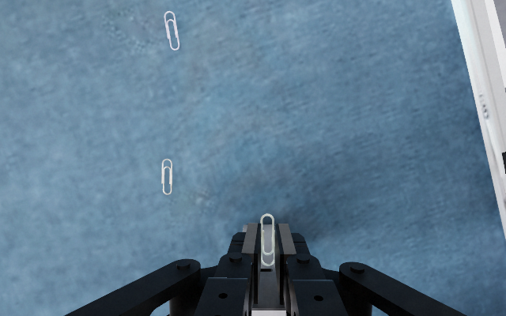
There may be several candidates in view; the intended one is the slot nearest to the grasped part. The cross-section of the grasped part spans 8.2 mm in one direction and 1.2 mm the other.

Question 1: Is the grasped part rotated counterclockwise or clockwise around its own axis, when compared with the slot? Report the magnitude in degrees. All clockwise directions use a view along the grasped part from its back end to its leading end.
Hard to tell from this view: probably between 19° clockwise and 11° counterclockwise. A closer look or another angle would help.
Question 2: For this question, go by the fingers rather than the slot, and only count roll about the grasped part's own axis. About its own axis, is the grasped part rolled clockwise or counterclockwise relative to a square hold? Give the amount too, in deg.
Unclear from this view: probably between 9° clockwise and 21° counterclockwise. A closer look or another angle would help.
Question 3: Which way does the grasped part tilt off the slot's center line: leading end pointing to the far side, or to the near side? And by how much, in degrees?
far side, 1°
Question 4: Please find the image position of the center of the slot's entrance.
(261, 270)
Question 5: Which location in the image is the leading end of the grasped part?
(268, 265)
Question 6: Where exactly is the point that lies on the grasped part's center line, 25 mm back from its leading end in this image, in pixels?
(268, 220)
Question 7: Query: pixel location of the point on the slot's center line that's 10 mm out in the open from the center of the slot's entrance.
(261, 252)
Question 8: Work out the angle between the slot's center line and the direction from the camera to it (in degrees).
64°
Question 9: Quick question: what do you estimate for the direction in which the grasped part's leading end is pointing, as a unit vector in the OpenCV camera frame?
[0.00, 0.99, 0.11]
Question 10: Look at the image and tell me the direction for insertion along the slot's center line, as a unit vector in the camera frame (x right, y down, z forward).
[0.01, 1.00, 0.09]
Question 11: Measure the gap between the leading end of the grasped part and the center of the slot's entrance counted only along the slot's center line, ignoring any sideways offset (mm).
2.4 mm
